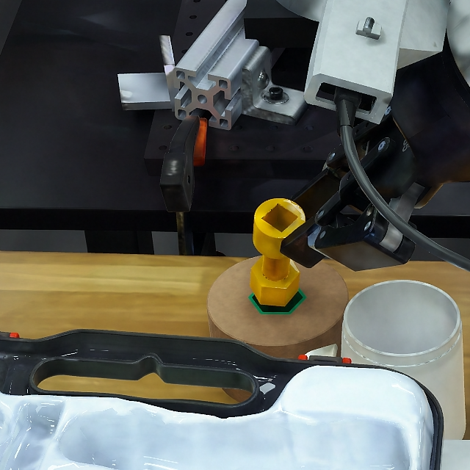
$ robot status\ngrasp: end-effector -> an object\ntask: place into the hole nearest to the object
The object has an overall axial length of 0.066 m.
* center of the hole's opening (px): [277, 297]
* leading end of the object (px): [274, 288]
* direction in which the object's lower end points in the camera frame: [-0.04, 0.62, 0.78]
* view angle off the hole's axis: 49.7 degrees
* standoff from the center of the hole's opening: 6.7 mm
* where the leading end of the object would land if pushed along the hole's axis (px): [274, 297]
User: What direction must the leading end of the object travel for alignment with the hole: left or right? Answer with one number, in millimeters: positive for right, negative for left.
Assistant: 1.5
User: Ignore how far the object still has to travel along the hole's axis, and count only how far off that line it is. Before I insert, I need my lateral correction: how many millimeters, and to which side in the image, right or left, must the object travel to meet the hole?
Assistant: 1.5 mm, right
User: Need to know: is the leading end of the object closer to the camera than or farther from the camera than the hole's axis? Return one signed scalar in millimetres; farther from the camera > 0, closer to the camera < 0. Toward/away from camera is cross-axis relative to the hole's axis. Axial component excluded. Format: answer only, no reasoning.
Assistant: 0.2
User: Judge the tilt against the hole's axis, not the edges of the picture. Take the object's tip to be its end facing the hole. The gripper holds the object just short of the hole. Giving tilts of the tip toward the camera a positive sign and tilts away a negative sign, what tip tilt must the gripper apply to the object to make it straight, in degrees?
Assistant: +13.8°
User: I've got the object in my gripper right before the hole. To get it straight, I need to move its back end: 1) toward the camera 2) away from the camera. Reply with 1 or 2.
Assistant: 2
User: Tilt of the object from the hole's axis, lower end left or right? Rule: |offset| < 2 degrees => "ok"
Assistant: left
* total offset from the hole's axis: 1.6 mm
